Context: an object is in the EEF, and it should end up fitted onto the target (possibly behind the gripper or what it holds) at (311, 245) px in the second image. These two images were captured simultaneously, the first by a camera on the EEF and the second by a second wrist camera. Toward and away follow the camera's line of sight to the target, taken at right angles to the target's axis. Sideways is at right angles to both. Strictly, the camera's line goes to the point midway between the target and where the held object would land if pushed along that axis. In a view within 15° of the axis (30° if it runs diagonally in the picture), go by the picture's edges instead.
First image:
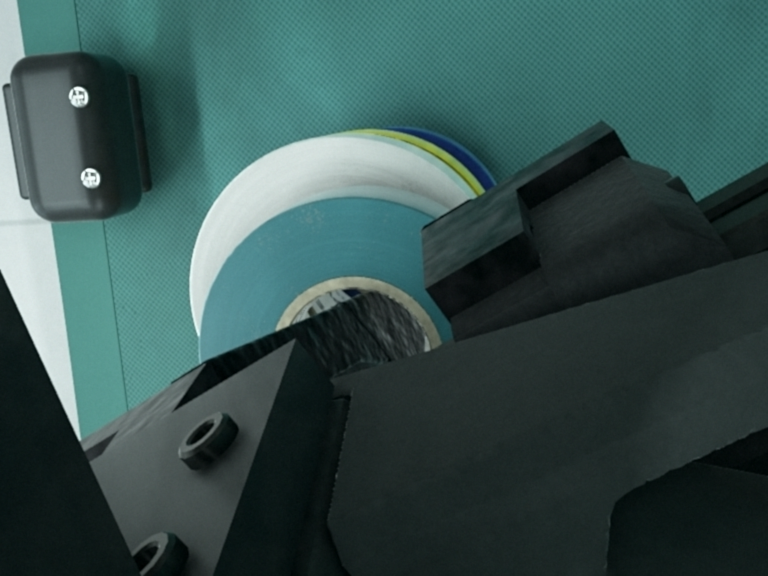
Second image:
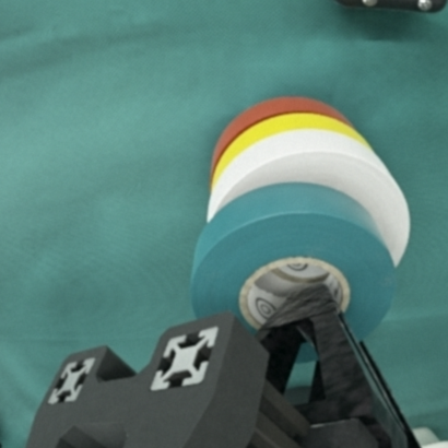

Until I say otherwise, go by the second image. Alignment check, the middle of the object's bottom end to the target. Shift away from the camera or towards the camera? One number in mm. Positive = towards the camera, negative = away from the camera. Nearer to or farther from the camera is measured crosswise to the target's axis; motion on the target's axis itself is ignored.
4.5

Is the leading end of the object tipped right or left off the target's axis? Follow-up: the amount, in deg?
Right, 1°

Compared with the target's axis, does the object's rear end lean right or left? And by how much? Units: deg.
Left, 1°

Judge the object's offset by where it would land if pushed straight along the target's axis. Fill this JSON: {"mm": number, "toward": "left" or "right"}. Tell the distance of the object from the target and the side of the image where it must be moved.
{"mm": 9.0, "toward": "right"}

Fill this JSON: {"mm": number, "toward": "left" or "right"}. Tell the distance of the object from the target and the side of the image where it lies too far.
{"mm": 9.0, "toward": "left"}

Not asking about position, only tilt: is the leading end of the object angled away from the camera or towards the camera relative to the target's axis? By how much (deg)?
Away, 1°

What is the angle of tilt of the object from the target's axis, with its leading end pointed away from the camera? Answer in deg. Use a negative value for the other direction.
1

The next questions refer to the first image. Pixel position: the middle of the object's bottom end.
(369, 334)

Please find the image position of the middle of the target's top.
(344, 299)

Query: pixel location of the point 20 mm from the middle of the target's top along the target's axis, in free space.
(328, 321)

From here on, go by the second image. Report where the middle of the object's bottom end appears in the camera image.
(290, 265)

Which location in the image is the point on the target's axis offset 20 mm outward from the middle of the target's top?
(320, 282)

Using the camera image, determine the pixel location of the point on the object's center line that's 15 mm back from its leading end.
(294, 293)

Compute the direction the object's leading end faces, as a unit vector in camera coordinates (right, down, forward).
[-0.04, -0.58, 0.81]

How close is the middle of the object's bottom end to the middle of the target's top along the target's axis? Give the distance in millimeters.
3.3 mm

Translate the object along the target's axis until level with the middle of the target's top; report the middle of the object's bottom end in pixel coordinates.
(289, 260)

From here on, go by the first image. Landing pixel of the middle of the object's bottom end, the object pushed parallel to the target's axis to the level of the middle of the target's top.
(371, 330)

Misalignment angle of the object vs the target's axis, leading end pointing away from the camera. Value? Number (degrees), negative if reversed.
-2

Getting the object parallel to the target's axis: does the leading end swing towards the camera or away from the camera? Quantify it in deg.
Away, 2°

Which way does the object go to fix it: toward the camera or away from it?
Toward the camera, 3.2 mm.

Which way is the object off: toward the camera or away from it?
Away from the camera, 3.2 mm.
